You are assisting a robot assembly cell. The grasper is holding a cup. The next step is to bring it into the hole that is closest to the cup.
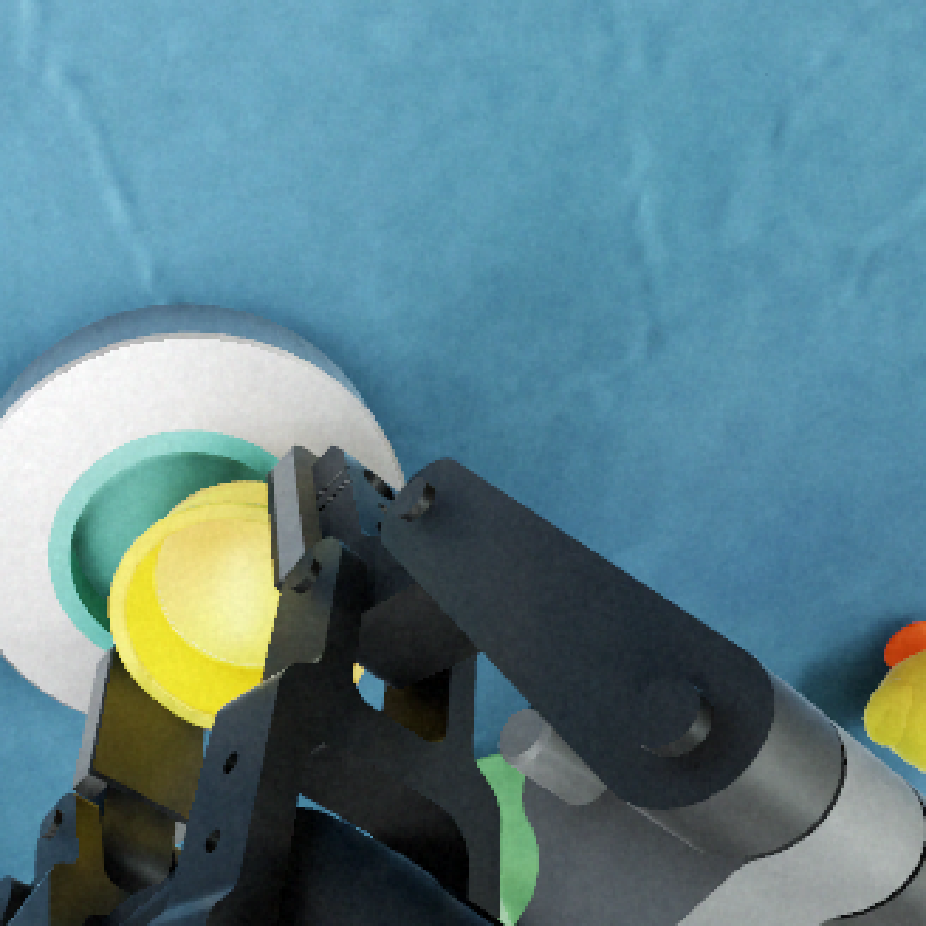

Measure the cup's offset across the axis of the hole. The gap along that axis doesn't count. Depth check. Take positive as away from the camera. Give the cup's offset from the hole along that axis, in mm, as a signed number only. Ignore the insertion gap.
+3.5
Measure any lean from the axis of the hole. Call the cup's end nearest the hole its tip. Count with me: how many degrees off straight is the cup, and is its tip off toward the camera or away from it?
5 degrees, away from the camera.
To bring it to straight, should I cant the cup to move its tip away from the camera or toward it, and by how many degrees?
Tip toward the camera, 5°
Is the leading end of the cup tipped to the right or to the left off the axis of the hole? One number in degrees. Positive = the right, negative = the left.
14
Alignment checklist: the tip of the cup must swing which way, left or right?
left
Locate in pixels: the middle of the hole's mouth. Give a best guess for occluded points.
[186, 561]
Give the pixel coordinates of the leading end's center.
[252, 580]
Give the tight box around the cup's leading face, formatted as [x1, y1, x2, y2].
[148, 478, 361, 670]
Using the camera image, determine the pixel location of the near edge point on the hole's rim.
[167, 453]
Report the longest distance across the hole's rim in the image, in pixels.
233 px
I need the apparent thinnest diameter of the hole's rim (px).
203 px
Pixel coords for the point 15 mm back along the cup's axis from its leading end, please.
[240, 618]
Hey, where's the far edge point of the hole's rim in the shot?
[203, 654]
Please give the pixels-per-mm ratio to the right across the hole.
5.1
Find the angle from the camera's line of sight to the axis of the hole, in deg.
30°
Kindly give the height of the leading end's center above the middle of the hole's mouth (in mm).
5.4 mm
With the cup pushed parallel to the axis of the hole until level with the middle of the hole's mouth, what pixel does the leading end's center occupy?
[248, 566]
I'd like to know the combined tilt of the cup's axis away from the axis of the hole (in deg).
15°
